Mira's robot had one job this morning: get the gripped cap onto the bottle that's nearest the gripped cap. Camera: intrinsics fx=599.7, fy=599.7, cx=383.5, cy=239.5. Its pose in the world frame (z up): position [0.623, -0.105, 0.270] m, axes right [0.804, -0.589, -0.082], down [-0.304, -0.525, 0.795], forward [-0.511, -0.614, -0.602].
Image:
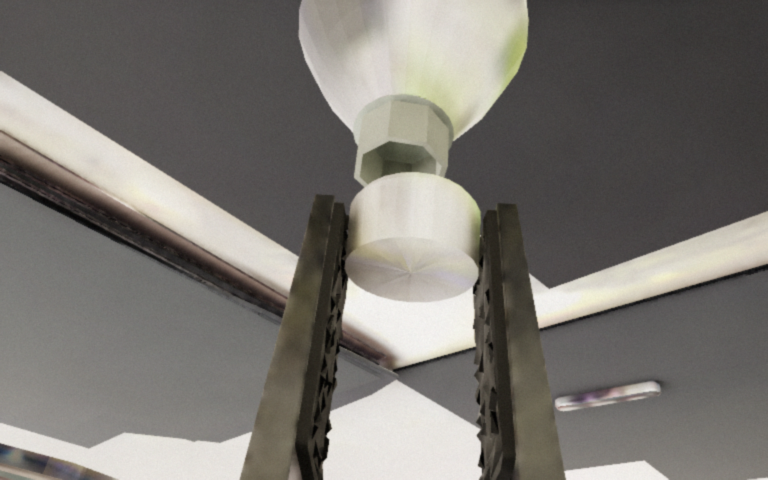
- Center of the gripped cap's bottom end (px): (415, 208)
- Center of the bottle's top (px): (400, 171)
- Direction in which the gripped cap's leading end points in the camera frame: [0.08, -0.85, 0.53]
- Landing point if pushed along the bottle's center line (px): (418, 160)
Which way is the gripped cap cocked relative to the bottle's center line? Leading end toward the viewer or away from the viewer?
Toward
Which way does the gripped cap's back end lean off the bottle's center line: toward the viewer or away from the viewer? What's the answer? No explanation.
Away
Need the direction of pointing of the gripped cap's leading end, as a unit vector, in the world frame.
[0.05, 0.07, -1.00]
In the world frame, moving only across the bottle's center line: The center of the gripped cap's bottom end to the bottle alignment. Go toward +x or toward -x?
-x
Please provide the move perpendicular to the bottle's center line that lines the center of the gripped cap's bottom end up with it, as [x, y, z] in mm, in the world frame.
[-5.7, -0.7, 0.0]
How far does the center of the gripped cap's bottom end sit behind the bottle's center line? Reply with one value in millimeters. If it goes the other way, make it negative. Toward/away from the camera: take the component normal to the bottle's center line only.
-4.1
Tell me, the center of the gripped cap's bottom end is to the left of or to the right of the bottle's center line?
Right
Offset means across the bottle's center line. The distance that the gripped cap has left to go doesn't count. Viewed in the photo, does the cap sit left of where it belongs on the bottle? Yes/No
No
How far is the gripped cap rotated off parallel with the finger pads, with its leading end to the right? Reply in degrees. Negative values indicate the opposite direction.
1
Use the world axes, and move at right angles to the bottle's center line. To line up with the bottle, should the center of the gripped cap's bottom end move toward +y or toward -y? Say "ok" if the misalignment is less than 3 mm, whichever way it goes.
ok
